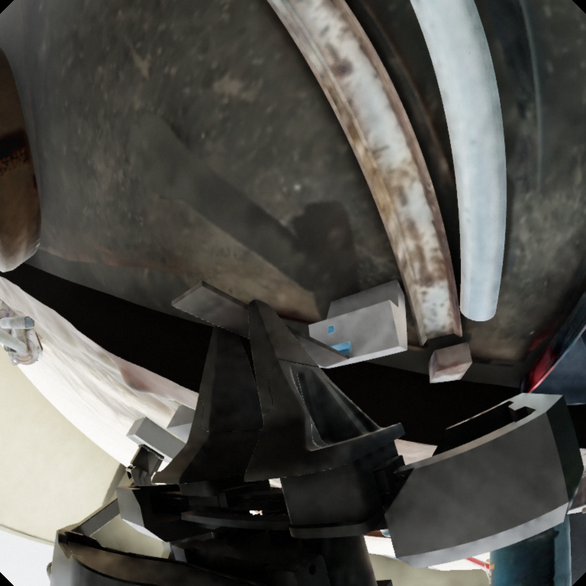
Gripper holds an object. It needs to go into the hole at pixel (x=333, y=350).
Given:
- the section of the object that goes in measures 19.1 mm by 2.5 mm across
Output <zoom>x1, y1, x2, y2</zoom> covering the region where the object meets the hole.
<zoom>270, 310, 380, 420</zoom>
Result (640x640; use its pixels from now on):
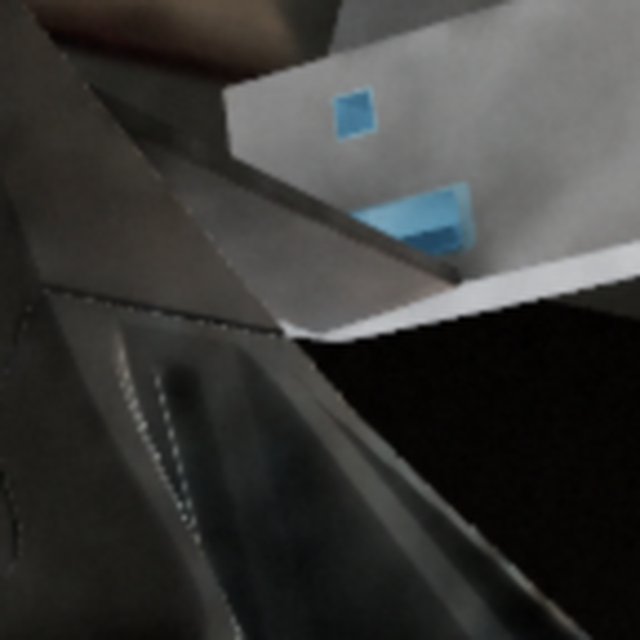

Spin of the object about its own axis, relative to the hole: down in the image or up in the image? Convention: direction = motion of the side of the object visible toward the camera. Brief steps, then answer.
Across its leading end, its midline runs from (388, 295) to (392, 315)
Matched to the hole, that would run from (390, 295) to (391, 315)
So it's rolled about 8° up in the image
Final answer: up

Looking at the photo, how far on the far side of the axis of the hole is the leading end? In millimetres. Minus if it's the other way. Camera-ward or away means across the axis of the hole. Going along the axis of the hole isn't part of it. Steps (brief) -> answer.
Leading end at (390, 305), hole at (371, 239)
Gap along the axis ≈ 2.8 mm
Pushed straight in, it lands at (401, 307)
Its miss has a component of 43.8 px toward the camera
Scale that way ≈ 7.37 px/mm
Offset = 43.8 / 7.37 = 5.9 mm
Final answer: -5.9

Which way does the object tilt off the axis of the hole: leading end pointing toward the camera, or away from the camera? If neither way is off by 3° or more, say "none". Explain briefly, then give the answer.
Leading end at (390, 305)
30 mm back along its center line: (249, 243)
If it were straight, that would be at (255, 283)
The difference has a component of 15.7 px away from the camera
At about 8.26 px/mm, that's 15.7 / 8.26 = 1.9 mm
Its back end leans asin(1.9 / 30) = 4° that way, so its leading end points toward the camera
Final answer: toward
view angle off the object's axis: 32°
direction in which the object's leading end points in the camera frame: [0.60, 0.40, 0.69]
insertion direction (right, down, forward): [0.59, 0.28, 0.76]
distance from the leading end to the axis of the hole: 9.4 mm
